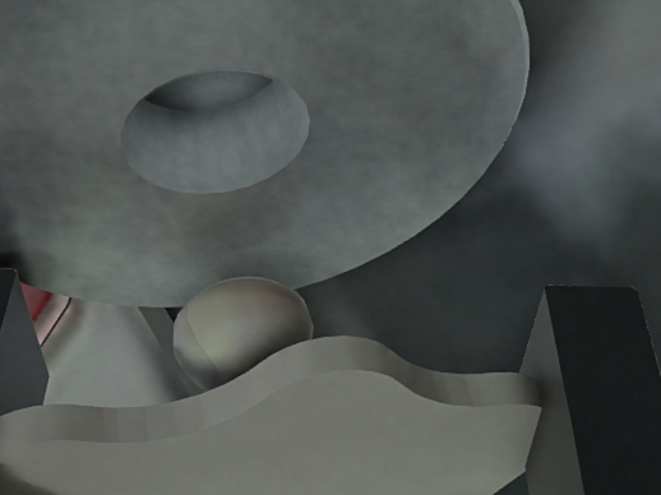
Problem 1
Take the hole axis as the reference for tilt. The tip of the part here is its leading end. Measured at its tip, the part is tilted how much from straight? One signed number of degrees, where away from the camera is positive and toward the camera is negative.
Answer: +5°
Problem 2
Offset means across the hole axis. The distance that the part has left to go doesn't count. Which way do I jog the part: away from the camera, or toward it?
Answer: toward
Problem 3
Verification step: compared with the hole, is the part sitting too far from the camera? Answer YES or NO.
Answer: YES
